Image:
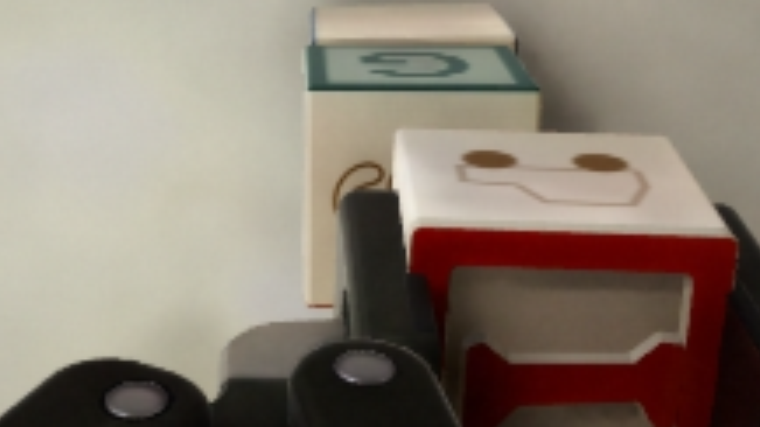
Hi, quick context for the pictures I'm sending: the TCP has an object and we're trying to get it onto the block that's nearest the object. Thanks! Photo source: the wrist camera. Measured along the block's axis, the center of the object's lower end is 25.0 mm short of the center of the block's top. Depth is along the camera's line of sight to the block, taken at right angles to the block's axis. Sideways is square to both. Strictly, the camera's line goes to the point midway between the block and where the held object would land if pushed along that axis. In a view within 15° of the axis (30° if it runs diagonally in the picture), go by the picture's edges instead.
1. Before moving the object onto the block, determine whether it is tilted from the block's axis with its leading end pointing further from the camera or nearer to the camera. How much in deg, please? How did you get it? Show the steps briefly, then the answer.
If it were straight, the object would be seen about 20° from end-on
It's seen about 24° from end-on
Its rear end leans 24 - 20 = 4° further from the camera, so its leading end points nearer to the camera
=> nearer, 4°
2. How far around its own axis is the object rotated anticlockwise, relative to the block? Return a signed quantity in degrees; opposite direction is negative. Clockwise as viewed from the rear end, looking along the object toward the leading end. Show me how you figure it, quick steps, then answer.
Across its leading end, its midline runs from x=388, y=250 to x=655, y=259
Matched to the block, that would run from x=388, y=253 to x=656, y=256
So it's rolled about 1° clockwise
=> -1
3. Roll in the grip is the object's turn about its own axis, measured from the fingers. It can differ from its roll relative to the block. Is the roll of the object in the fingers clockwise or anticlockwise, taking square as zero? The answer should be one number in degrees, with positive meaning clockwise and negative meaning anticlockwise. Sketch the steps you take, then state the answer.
Across its leading end, its midline runs from x=388, y=250 to x=655, y=259
Square in the fingers, that would run from x=388, y=248 to x=655, y=262
So it's rolled about 1° anticlockwise
=> -1
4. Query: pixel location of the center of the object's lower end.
x=521, y=255
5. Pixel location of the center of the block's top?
x=421, y=201
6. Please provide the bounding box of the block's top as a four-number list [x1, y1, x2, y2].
[303, 86, 544, 313]
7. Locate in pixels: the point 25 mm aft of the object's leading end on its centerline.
x=554, y=355
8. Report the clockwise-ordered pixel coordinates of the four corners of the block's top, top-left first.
x=304, y=86, x=544, y=87, x=535, y=313, x=303, y=310
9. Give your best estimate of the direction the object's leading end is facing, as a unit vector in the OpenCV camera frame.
[0.06, -0.30, 0.95]
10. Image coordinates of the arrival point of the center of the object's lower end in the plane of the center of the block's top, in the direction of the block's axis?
x=493, y=193
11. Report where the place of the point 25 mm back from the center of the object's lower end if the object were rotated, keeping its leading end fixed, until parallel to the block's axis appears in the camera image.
x=558, y=336
